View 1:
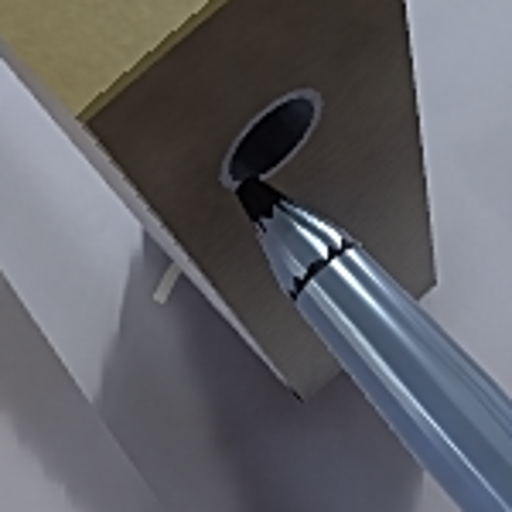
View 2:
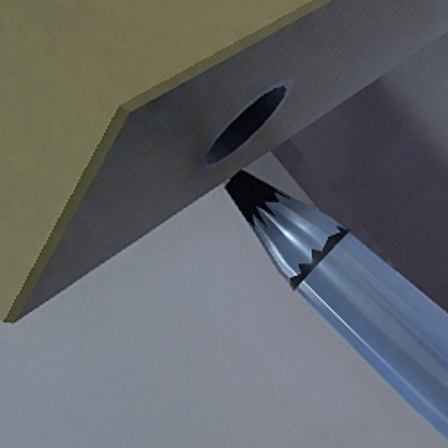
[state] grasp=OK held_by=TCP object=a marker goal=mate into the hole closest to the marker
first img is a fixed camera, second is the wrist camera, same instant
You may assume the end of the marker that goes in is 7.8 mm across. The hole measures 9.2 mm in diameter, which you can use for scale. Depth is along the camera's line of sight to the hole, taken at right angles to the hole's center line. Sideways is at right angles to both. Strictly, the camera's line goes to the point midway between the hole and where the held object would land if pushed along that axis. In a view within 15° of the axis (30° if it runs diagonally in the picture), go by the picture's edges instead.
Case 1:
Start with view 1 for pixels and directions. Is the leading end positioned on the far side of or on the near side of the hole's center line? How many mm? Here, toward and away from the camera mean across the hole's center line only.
near side, 2 mm
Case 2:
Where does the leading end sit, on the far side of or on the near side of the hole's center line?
near side
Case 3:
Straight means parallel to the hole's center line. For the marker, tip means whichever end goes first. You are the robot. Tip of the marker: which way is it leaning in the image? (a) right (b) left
a
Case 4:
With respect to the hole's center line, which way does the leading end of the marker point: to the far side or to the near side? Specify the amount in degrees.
near side, 4°
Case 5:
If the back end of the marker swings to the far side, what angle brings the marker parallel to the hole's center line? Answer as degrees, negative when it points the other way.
-4
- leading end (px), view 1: [245, 184]
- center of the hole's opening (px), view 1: [272, 140]
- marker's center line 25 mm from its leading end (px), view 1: [451, 415]
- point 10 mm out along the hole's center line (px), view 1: [352, 220]
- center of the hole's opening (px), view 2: [246, 125]
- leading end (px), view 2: [233, 178]
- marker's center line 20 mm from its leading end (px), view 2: [403, 334]
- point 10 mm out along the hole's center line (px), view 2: [330, 209]
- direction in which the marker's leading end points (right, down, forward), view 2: [-0.72, -0.68, -0.12]
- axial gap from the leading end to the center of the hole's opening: 2 mm
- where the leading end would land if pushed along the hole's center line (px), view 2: [216, 161]
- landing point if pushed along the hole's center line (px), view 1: [229, 168]
